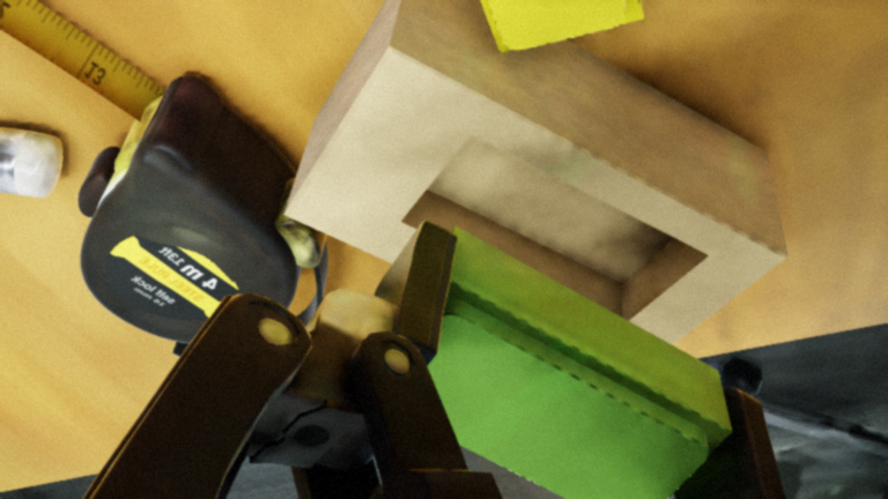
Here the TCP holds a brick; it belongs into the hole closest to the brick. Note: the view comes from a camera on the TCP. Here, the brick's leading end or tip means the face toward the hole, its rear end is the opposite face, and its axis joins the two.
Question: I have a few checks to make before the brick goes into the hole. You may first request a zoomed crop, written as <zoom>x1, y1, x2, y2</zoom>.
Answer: <zoom>300, 9, 790, 499</zoom>
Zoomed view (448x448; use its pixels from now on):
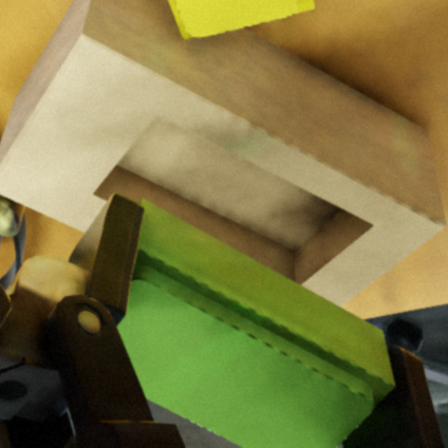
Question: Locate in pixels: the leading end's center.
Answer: x=226, y=313
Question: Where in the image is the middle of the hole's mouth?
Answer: x=232, y=209
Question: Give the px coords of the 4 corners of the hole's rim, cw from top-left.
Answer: x=155, y=113, x=374, y=225, x=296, y=289, x=92, y=194
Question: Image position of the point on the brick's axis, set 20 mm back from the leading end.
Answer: x=225, y=370
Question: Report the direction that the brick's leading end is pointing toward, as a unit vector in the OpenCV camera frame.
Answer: [0.11, -0.50, 0.86]
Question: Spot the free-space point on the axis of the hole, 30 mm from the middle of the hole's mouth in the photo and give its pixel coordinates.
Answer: x=228, y=301
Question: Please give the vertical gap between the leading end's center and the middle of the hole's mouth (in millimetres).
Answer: 33.3 mm
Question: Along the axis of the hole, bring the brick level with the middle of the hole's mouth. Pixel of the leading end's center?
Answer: x=231, y=210
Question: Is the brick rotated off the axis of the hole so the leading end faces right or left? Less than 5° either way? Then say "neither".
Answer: neither
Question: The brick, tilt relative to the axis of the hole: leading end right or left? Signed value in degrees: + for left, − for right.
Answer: +1
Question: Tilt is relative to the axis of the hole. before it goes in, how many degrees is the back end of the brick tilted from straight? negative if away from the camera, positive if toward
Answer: +16°
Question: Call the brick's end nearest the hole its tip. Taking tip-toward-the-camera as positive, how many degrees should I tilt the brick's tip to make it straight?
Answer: 16 degrees
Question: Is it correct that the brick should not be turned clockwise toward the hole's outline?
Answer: No
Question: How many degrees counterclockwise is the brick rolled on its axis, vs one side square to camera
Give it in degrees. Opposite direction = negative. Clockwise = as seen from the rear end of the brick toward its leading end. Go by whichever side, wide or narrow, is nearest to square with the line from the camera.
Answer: -32
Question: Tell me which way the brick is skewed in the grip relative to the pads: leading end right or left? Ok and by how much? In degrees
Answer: Right, 3°
